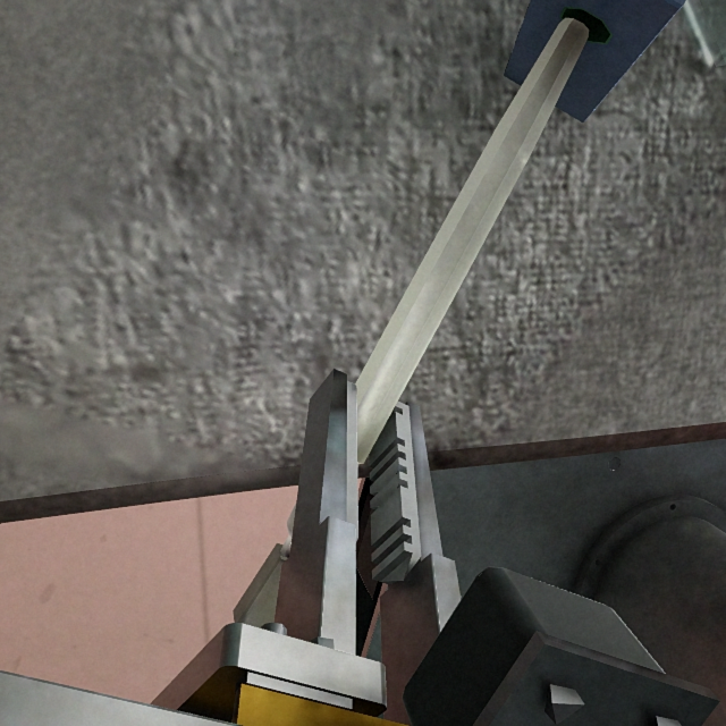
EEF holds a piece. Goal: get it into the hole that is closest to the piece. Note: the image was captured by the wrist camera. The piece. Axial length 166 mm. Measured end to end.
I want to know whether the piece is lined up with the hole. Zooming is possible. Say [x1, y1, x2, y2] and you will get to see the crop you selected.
[490, 0, 650, 160]
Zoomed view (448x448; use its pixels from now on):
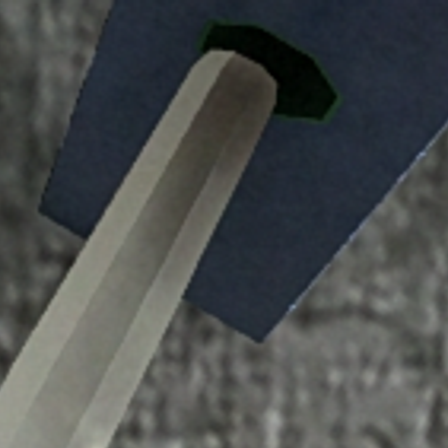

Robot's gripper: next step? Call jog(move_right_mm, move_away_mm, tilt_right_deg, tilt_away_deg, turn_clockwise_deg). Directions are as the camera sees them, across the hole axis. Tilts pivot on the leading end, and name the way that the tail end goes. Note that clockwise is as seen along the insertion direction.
jog(1.8, -0.2, -3, -5, 0)

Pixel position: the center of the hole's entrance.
(268, 72)

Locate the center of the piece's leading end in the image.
(242, 70)

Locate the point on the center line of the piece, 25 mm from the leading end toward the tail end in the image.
(79, 370)

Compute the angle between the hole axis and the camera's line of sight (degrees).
66°

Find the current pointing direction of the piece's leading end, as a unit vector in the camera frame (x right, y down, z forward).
[0.46, -0.87, -0.18]

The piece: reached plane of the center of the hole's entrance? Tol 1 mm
yes

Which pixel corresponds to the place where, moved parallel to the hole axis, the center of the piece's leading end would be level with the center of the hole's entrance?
(247, 61)

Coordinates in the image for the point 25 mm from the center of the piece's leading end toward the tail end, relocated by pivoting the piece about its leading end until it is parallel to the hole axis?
(68, 355)

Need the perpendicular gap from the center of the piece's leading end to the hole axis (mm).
1.8 mm

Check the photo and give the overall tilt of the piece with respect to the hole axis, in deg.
6°
